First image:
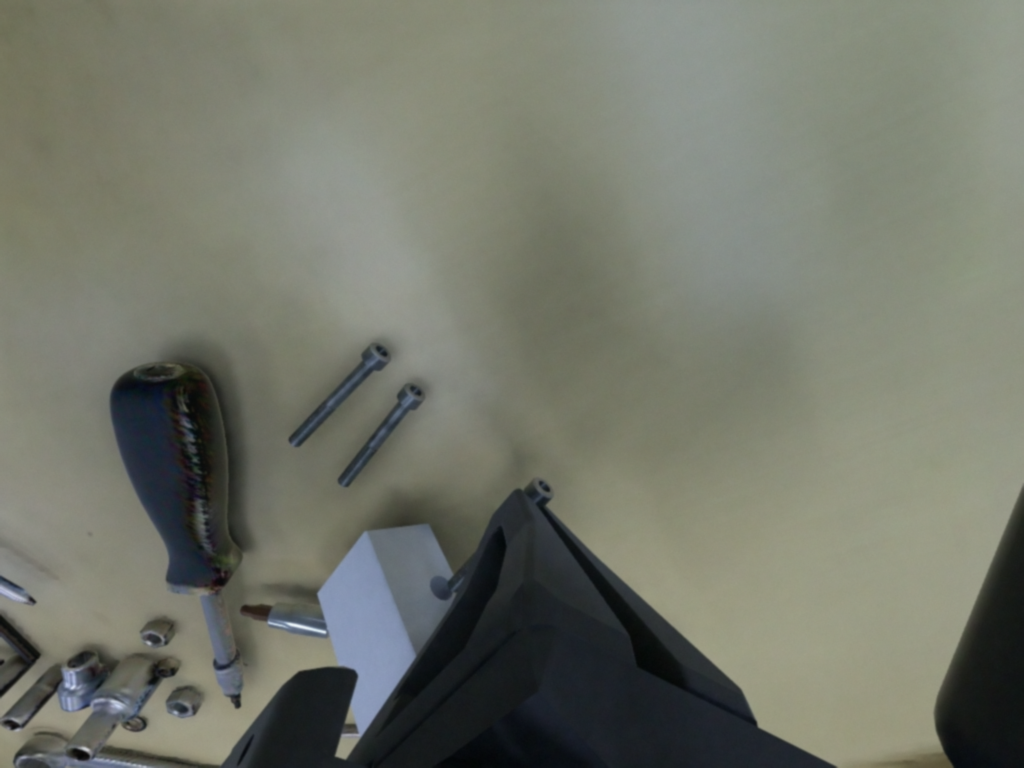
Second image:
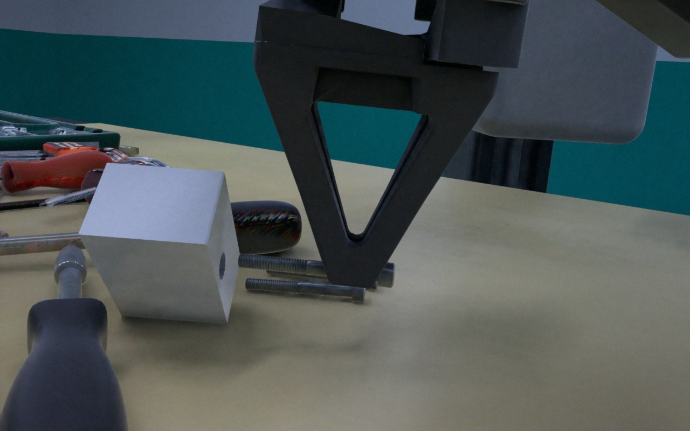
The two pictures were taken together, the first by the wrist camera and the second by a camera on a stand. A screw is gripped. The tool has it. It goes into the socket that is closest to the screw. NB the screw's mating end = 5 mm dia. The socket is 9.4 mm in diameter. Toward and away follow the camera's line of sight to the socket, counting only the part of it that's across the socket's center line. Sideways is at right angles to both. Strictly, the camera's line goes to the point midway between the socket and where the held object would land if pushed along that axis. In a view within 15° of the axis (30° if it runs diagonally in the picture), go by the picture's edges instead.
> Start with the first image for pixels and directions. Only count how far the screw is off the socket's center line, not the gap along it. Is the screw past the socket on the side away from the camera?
No

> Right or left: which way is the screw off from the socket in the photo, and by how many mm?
Right, 2.6 mm

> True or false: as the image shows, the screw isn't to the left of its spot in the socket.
True

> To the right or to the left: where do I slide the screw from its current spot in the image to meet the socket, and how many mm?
To the left, 2.6 mm
